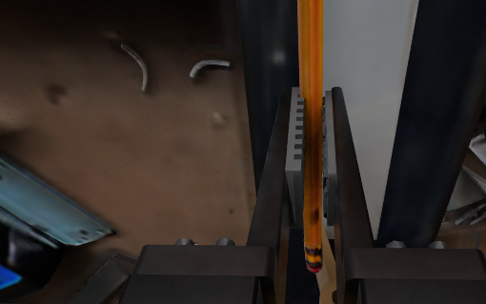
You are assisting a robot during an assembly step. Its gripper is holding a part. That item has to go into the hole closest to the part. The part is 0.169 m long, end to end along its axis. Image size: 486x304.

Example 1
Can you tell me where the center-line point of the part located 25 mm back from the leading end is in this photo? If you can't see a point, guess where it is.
[313, 236]

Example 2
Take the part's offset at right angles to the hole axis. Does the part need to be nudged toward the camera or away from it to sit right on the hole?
Toward it

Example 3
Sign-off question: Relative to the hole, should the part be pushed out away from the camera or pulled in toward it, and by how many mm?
In toward the camera, 6.9 mm

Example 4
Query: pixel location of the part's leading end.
[314, 267]

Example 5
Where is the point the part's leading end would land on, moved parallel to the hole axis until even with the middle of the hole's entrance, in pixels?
[314, 281]

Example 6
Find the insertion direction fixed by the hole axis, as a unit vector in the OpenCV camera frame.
[0.01, 0.80, 0.60]

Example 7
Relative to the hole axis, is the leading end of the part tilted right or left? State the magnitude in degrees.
1° right

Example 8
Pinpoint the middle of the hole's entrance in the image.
[341, 297]

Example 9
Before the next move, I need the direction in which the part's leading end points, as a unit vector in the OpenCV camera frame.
[0.04, 0.80, 0.60]

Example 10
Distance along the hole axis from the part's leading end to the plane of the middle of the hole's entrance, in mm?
12.2 mm

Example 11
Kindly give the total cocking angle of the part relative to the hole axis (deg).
1
